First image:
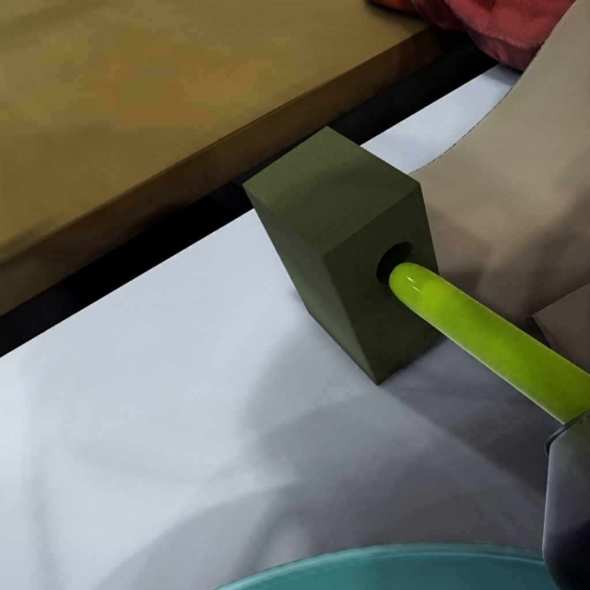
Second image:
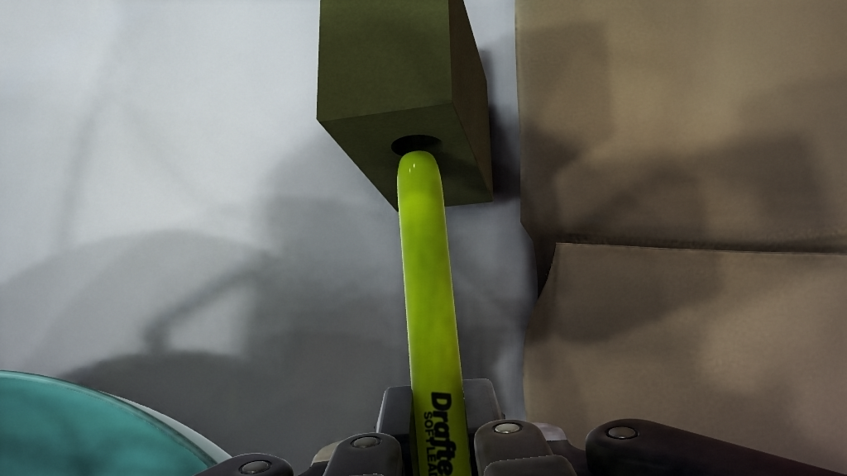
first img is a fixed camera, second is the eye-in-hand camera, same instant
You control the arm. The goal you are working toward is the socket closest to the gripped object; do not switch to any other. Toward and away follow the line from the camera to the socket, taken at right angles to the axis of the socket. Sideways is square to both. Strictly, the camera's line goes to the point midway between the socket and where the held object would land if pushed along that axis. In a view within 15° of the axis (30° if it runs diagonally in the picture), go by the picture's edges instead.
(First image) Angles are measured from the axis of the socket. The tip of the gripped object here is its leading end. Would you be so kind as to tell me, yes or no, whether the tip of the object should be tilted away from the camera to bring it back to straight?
Yes
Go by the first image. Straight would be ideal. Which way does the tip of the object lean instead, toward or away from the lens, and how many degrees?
Toward the lens, 2°
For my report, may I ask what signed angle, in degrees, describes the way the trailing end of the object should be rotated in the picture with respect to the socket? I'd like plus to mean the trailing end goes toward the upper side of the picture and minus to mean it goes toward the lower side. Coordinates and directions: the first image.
-3°
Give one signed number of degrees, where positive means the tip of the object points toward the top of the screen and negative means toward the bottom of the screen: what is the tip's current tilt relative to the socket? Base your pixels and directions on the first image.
-3
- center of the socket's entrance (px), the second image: (417, 146)
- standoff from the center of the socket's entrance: 1.3 mm
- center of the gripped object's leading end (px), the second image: (416, 156)
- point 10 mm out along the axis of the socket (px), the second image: (418, 182)
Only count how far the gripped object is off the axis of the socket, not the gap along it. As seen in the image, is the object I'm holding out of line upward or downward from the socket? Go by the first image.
downward
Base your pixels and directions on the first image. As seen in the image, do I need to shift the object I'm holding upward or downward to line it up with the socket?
upward
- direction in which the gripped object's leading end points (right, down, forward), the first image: [-0.56, -0.50, 0.66]
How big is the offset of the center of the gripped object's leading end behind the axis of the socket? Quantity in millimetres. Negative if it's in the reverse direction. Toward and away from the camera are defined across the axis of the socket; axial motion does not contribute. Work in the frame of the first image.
2.2
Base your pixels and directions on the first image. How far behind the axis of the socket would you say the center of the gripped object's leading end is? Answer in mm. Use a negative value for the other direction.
2.2
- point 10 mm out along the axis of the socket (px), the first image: (419, 282)
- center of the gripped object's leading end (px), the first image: (398, 274)
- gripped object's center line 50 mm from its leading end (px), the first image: (549, 379)
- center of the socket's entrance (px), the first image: (396, 263)
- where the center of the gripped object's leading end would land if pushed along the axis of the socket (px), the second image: (416, 151)
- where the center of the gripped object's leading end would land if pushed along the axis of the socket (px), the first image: (395, 271)
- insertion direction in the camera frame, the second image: [-0.02, -0.95, 0.30]
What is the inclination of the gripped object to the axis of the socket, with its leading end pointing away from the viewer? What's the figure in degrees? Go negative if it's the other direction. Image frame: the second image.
1
